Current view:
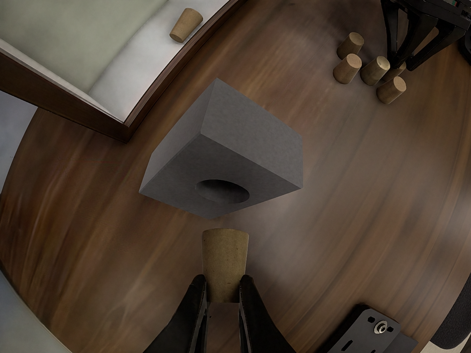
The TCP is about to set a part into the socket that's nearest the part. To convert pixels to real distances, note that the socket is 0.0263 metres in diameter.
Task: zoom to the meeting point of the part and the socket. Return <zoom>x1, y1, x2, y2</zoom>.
<zoom>150, 173, 330, 353</zoom>
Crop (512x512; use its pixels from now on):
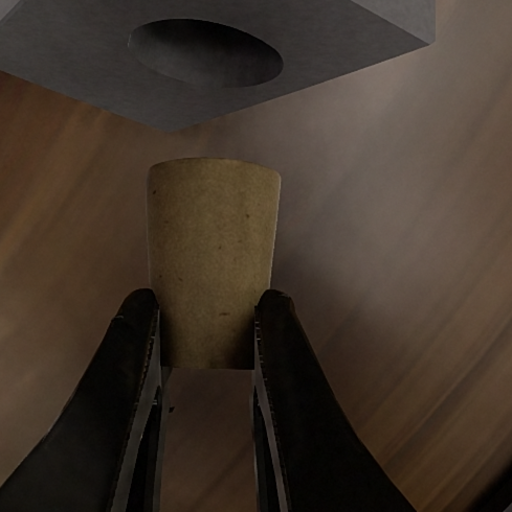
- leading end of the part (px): (213, 176)
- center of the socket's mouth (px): (204, 56)
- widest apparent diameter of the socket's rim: 157 px
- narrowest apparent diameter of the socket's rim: 64 px
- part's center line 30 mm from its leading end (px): (207, 365)
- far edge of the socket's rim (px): (201, 85)
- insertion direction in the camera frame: [0.13, -0.87, 0.47]
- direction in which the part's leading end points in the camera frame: [0.02, -0.87, 0.50]
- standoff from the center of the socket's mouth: 19.5 mm
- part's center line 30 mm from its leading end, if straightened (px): (184, 363)
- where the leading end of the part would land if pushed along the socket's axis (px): (230, 65)
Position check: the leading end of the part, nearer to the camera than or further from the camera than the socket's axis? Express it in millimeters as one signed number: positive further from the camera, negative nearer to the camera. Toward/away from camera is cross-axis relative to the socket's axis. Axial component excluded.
1.9
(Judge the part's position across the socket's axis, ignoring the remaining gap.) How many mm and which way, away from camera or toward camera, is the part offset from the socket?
1.9 mm away from the camera.
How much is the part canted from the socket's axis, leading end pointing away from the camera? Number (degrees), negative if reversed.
2
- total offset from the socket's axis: 4.9 mm
